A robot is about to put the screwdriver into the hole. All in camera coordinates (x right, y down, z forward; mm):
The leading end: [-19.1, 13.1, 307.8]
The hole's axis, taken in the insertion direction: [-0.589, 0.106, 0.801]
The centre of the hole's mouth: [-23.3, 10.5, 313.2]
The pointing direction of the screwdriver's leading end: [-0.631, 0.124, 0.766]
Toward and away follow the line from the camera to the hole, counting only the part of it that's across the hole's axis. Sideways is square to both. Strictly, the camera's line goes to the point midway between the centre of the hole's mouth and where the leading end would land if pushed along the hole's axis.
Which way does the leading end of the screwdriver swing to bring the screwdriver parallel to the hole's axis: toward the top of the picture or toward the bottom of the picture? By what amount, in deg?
up, 0.8°

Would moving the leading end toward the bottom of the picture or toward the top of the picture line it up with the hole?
up

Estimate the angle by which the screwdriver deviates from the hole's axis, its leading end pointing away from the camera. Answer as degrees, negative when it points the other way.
-3.2
